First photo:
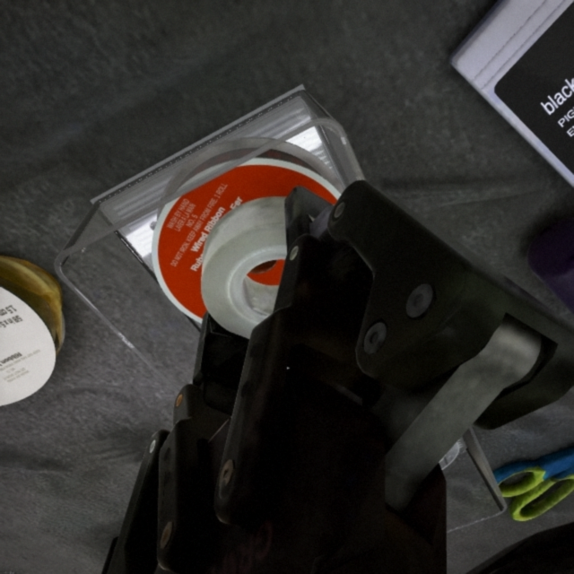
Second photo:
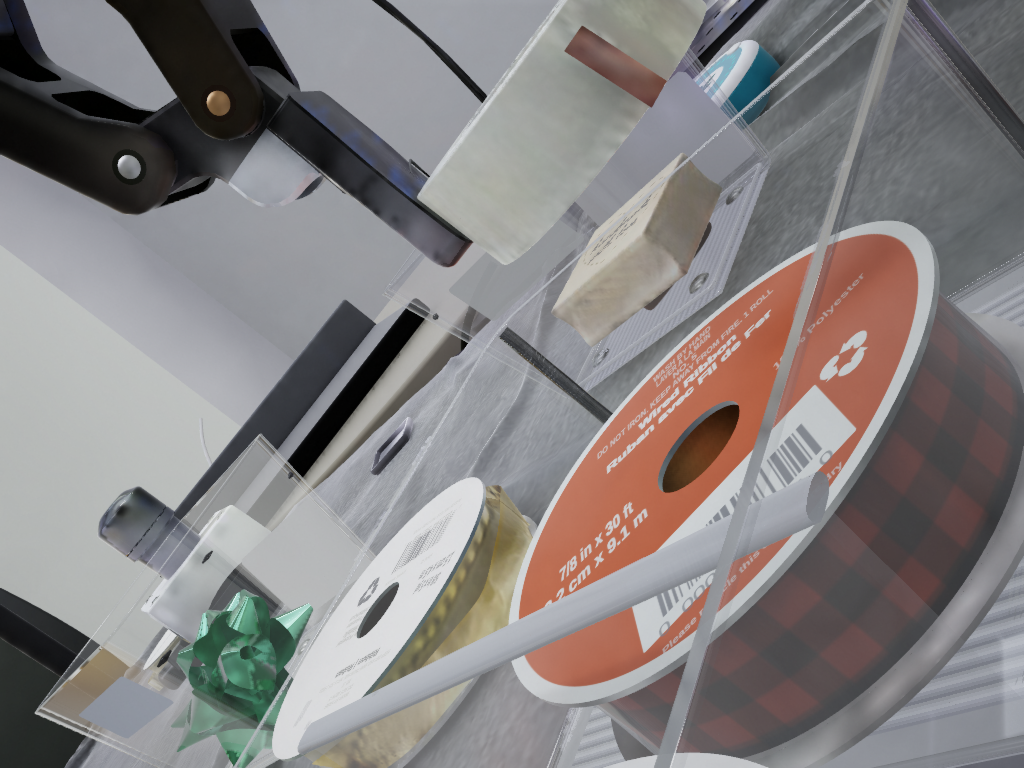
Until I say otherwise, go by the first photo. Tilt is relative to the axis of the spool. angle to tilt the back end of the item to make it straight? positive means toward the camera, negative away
+2°
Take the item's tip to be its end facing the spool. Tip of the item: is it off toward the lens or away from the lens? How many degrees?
Toward the lens, 2°
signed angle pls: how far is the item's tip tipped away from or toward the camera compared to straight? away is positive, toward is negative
-2°
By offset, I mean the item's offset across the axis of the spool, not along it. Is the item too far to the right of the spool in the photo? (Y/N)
Y
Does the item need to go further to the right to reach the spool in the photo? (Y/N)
N
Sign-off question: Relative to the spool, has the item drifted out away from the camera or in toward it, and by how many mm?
In toward the camera, 28 mm
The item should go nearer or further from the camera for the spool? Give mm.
Further, 28 mm.
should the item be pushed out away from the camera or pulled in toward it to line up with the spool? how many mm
pushed out away from the camera, 28 mm
